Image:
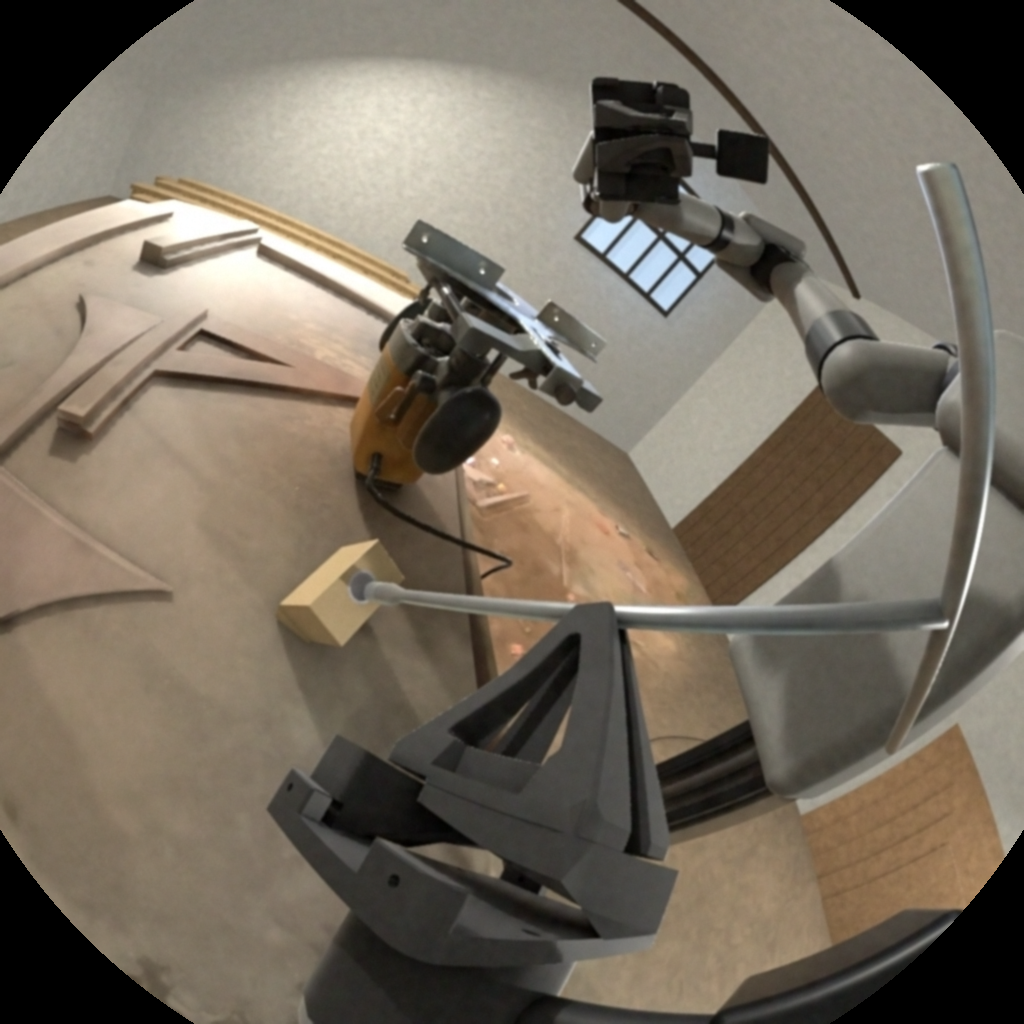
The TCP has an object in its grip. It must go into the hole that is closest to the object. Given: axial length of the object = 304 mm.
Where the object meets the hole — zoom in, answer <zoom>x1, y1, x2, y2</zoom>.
<zoom>320, 530, 430, 640</zoom>
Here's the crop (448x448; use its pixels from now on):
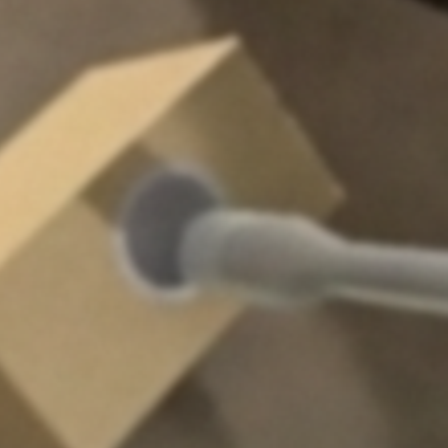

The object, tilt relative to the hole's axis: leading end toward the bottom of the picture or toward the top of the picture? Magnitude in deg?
3.1° up

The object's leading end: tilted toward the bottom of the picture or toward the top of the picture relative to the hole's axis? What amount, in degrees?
3.1° up

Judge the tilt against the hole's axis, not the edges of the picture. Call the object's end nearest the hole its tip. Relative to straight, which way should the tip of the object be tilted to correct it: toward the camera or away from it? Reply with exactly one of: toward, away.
toward

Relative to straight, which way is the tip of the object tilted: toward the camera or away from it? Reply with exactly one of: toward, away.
away

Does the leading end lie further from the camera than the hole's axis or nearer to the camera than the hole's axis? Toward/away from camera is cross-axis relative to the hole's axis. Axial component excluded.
further

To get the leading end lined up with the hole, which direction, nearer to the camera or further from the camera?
nearer

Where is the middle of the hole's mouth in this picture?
(174, 231)

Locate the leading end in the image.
(214, 251)

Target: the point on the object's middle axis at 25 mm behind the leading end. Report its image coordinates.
(276, 257)

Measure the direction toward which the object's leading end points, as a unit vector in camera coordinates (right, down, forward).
[-0.68, 0.13, 0.72]

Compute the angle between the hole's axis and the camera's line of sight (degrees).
31.2

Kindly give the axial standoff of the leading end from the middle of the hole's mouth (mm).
2.3

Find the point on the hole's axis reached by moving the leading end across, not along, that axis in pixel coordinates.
(181, 230)

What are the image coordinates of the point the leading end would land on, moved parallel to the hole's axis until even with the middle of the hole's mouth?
(206, 252)
